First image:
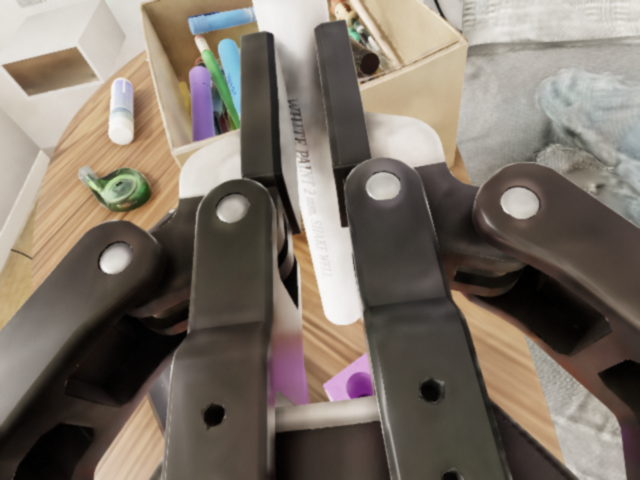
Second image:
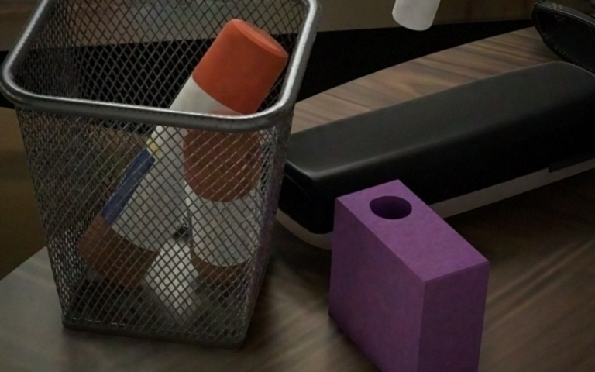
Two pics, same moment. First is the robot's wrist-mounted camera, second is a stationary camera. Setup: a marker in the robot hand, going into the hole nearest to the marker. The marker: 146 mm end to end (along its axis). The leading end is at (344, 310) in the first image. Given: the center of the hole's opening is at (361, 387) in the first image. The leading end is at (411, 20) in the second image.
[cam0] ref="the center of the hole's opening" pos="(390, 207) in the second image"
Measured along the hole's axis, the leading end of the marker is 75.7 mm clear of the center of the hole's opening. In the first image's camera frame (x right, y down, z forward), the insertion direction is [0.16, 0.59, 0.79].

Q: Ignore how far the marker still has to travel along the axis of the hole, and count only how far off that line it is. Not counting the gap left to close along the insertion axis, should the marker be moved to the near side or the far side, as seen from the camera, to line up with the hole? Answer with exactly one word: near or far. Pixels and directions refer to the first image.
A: near
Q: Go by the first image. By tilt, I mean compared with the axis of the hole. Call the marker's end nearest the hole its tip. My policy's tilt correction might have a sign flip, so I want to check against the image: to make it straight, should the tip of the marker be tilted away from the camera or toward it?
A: The tip should be tilted away from the camera.
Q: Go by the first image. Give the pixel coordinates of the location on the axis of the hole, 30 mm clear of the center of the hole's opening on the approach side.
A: (355, 364)
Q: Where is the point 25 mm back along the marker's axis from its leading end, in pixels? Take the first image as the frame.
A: (335, 258)
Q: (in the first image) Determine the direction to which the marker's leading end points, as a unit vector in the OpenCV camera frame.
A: [0.15, 0.75, 0.64]
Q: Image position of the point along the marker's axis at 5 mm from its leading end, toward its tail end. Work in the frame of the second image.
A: (415, 7)
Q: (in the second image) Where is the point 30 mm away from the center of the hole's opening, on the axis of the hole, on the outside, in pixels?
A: (396, 135)
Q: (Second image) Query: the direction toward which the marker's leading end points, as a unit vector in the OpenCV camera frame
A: [-0.25, 0.79, 0.55]
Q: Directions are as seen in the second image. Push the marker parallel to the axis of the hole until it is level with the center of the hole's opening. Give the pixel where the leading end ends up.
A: (395, 208)
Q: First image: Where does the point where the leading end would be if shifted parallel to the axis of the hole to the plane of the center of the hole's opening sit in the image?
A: (362, 383)
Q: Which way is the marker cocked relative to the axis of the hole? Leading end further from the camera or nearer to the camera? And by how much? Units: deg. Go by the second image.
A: 0.1° further
